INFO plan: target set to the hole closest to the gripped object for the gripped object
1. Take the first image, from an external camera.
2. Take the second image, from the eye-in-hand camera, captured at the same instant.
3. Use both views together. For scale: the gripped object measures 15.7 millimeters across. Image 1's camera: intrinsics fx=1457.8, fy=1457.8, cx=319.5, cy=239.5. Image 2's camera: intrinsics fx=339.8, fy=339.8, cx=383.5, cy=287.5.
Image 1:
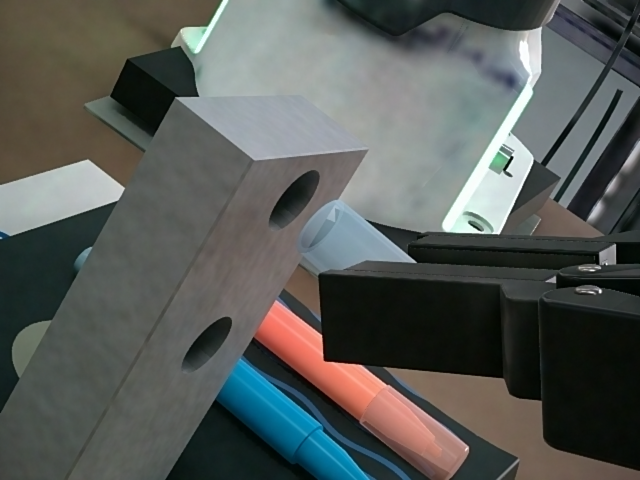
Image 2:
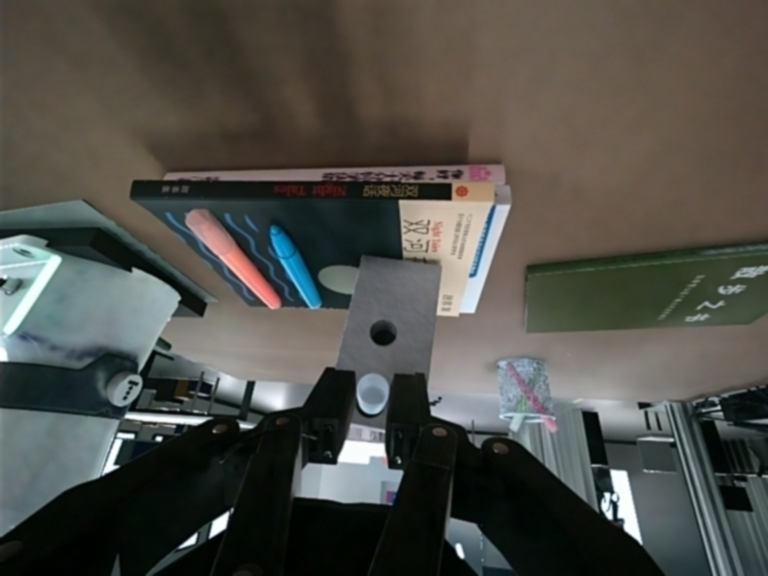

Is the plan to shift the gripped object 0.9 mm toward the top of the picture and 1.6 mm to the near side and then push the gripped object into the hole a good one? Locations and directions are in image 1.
Not yet. That move goes the wrong way. Swing the gripped object's rear end 4° to the far side, pivoting on its leading end. Shift the gripped object 0.9 mm toward the top of the picture and 1.6 mm to the far side. Then push it straight in.

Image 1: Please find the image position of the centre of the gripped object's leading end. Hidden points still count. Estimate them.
x=320, y=226

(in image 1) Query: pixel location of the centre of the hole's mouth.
x=294, y=200

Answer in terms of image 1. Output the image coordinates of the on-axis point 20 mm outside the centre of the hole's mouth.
x=358, y=252

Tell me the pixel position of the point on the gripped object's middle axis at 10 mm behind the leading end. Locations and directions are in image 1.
x=351, y=253

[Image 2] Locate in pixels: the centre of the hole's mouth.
x=370, y=401

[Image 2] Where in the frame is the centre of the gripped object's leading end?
x=372, y=399

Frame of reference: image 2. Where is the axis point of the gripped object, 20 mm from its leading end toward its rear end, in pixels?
x=372, y=393

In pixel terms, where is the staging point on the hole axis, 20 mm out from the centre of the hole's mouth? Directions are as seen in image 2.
x=367, y=396

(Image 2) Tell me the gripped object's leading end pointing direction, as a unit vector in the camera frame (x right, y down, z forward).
[-0.04, 0.44, 0.89]

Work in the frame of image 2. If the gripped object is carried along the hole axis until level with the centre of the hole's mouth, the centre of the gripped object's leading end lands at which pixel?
x=373, y=402

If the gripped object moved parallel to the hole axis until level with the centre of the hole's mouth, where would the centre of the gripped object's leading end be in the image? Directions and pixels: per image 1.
x=290, y=202
